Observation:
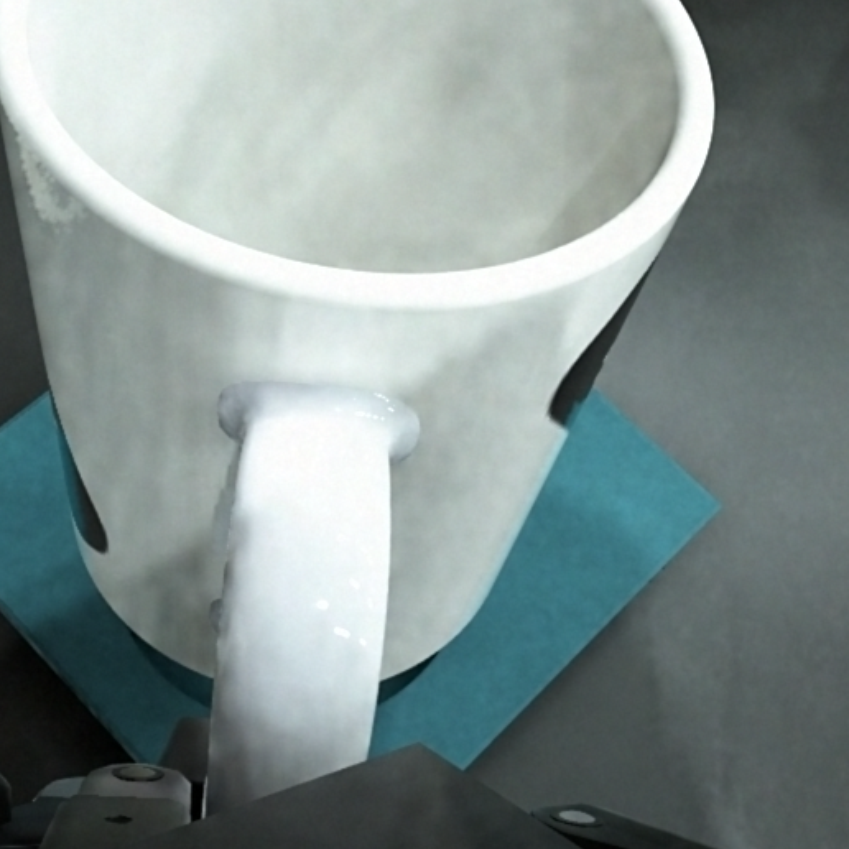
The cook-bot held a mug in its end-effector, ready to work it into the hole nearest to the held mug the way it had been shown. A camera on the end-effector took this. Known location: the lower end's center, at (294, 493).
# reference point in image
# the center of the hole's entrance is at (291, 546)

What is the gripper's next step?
Tilt the mug's top 12° towards the camera, pivoting on its lower end. Shift the mug 0.6 mm right and 7.1 mm away from the camera. Then push it straight in.
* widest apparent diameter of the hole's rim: 359 px
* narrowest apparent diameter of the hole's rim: 339 px
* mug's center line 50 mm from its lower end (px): (318, 325)
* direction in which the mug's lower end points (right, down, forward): [-0.12, 0.53, 0.84]
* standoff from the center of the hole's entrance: 54.2 mm
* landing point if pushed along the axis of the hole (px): (286, 574)
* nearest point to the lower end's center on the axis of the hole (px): (300, 460)
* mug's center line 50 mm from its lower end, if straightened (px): (305, 379)
